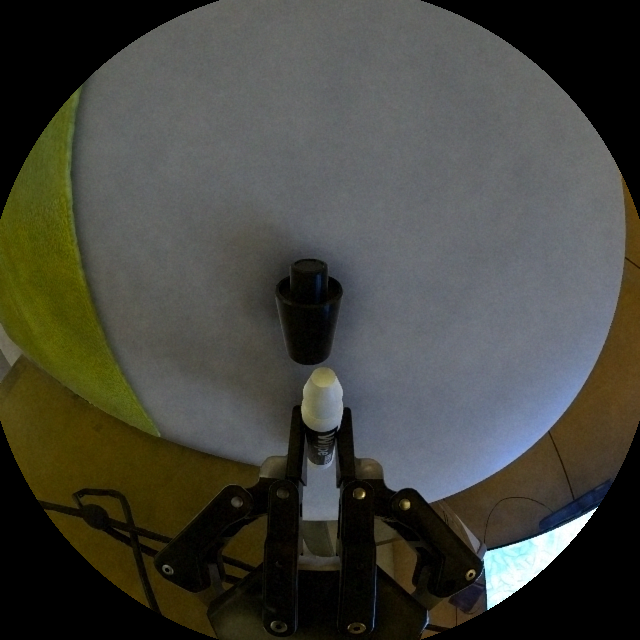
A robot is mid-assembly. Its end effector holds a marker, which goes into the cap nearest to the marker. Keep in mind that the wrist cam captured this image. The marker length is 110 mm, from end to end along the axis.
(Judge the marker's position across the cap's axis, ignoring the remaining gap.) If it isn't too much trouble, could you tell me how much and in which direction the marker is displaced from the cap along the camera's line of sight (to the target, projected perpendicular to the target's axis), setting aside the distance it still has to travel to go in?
8 mm toward the camera
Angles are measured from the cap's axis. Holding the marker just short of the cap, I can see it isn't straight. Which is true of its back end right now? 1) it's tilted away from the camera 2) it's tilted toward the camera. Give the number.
1
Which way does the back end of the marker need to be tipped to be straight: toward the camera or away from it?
The back end needs to be tipped toward the camera.
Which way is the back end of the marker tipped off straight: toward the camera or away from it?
The back end is tipped away from the camera.
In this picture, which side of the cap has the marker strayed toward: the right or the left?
It has strayed toward the right.
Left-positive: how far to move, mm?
5 mm
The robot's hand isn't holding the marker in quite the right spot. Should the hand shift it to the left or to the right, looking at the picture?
It should shift it to the left.
